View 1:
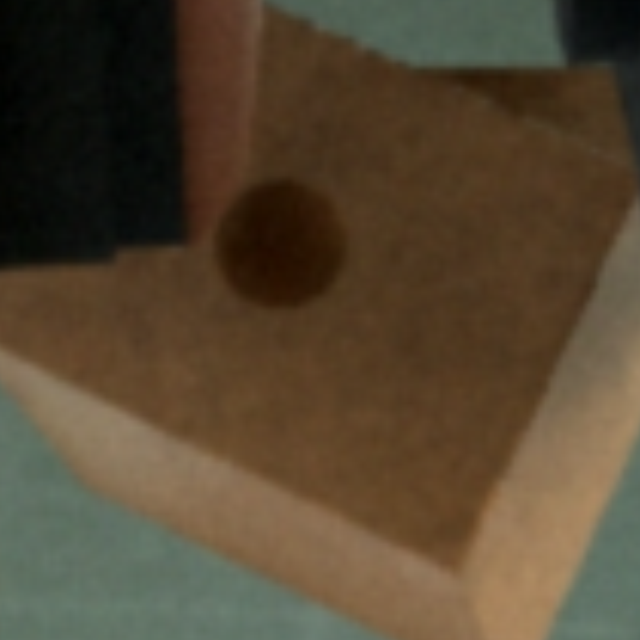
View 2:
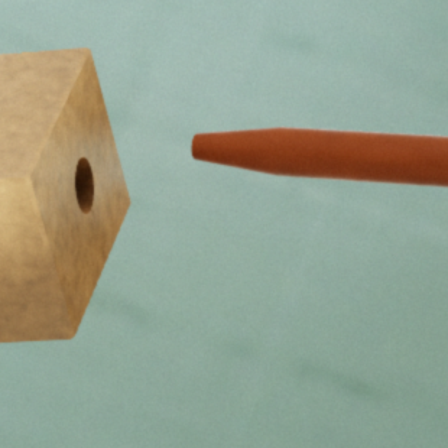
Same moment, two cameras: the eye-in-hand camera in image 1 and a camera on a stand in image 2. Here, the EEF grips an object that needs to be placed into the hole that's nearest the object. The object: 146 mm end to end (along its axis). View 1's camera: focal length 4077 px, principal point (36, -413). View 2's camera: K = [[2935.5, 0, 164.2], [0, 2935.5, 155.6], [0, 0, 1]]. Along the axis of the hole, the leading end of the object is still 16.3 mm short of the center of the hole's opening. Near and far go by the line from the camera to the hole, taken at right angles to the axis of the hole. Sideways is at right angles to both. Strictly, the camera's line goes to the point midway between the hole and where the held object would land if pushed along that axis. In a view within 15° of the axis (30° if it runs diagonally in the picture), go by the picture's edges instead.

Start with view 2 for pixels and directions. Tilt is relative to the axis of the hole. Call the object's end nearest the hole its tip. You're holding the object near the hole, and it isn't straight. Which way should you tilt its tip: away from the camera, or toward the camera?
toward
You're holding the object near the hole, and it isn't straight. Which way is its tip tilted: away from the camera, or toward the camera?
away
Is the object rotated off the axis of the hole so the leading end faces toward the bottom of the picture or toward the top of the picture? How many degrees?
Up, 6 deg
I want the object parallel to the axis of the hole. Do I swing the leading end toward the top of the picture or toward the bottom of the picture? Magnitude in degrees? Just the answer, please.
Down, 6 deg
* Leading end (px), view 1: (184, 216)
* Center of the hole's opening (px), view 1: (281, 244)
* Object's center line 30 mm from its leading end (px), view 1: (182, 61)
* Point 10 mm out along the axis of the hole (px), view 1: (259, 199)
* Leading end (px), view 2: (196, 146)
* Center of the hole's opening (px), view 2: (84, 185)
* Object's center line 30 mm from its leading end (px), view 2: (410, 157)
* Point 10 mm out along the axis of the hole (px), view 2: (154, 180)
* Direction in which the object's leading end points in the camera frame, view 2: [-0.92, -0.05, 0.38]
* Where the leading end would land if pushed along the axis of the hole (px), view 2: (81, 154)
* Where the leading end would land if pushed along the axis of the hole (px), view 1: (223, 288)
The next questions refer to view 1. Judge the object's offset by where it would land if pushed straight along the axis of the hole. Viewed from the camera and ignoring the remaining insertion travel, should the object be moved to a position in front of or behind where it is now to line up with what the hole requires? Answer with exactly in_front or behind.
behind
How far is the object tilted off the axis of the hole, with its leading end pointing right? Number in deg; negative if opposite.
-7
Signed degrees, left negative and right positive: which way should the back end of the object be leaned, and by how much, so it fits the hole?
-7°
